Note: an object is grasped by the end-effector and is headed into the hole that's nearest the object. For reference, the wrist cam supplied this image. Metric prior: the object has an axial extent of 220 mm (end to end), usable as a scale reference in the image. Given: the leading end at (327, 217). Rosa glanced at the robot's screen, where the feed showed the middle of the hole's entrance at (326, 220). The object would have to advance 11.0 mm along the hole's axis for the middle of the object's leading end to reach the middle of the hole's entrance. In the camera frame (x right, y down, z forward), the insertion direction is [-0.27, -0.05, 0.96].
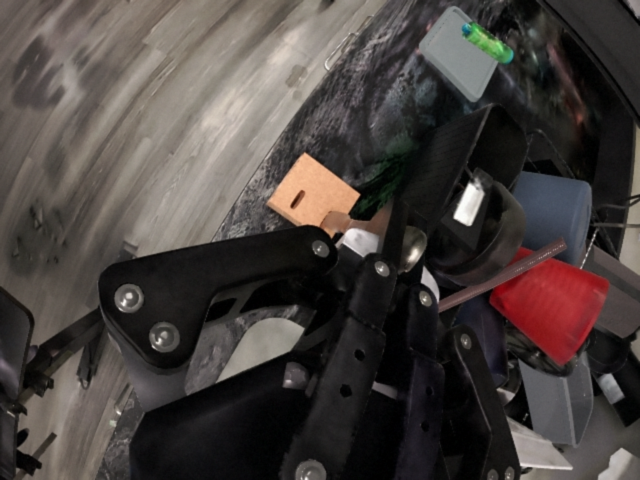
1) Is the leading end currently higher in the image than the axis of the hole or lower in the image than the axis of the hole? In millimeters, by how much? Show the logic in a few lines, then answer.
Leading end at (327, 217), hole at (326, 220)
Gap along the axis ≈ 11.0 mm
Pushed straight in, it lands at (324, 217)
Its miss has a component of 3.1 px toward the top of the picture
Scale that way ≈ 0.98 px/mm
Offset = 3.1 / 0.98 = 3.2 mm
Answer: 3.2 mm higher
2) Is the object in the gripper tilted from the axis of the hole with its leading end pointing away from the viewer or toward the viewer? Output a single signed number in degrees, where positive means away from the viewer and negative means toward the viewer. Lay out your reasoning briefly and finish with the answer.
Leading end at (327, 217)
50 mm back along its center line: (334, 221)
If it were straight, that would be at (344, 215)
The difference has a component of 10.1 px toward the viewer
At about 1.13 px/mm, that's 10.1 / 1.13 = 8.9 mm
Its rear end leans asin(8.9 / 50) = 10° that way, so its leading end points away from the viewer
Answer: 10
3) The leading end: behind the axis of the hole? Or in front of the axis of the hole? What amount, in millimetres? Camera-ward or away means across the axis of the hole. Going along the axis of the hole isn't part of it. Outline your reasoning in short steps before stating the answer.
Leading end at (327, 217), hole at (326, 220)
Gap along the axis ≈ 11.0 mm
Pushed straight in, it lands at (324, 217)
Its miss has a component of 2.4 px toward the viewer
Scale that way ≈ 0.94 px/mm
Offset = 2.4 / 0.94 = 2.6 mm
Answer: 2.6 mm in front
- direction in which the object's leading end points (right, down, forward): [-0.09, -0.14, 0.99]
